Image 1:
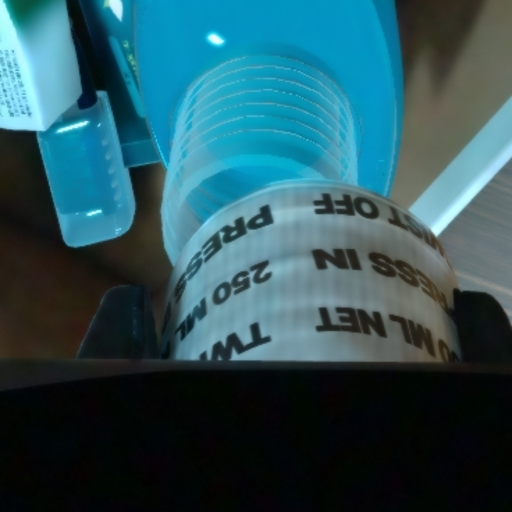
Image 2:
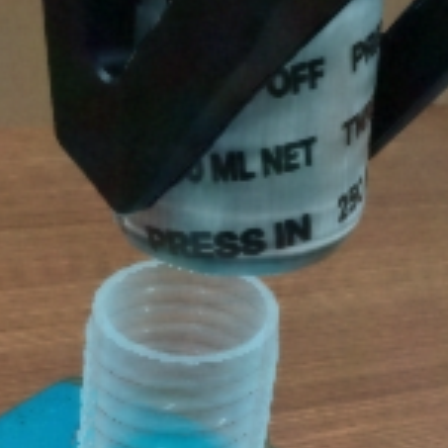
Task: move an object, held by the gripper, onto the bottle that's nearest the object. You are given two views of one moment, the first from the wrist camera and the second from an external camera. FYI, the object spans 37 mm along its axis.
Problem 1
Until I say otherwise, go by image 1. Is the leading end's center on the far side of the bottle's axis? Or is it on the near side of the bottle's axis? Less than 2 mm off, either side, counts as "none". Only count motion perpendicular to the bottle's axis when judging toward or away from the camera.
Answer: none
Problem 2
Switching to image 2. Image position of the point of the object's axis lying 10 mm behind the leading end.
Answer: (240, 149)
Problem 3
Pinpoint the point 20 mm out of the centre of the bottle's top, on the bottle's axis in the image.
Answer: (202, 167)
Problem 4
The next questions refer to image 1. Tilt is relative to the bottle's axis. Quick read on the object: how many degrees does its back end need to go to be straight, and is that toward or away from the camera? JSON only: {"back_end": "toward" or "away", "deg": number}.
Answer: {"back_end": "away", "deg": 3.5}
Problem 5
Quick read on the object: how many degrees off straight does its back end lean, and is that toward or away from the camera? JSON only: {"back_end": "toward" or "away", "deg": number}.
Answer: {"back_end": "toward", "deg": 3.5}
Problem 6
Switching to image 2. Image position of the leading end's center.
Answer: (234, 220)
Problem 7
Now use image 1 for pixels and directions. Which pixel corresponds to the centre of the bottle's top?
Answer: (258, 236)
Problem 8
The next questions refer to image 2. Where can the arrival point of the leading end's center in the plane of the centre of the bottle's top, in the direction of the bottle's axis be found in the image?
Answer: (225, 289)
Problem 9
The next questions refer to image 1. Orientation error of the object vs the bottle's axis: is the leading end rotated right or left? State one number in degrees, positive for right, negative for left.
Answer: -0.5
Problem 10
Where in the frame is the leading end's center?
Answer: (311, 289)
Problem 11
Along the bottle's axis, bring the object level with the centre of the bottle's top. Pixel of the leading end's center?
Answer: (312, 235)
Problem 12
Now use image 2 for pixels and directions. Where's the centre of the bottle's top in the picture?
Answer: (187, 306)
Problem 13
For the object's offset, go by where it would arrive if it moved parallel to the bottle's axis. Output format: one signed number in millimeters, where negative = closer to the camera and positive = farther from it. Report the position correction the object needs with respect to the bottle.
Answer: -4.6
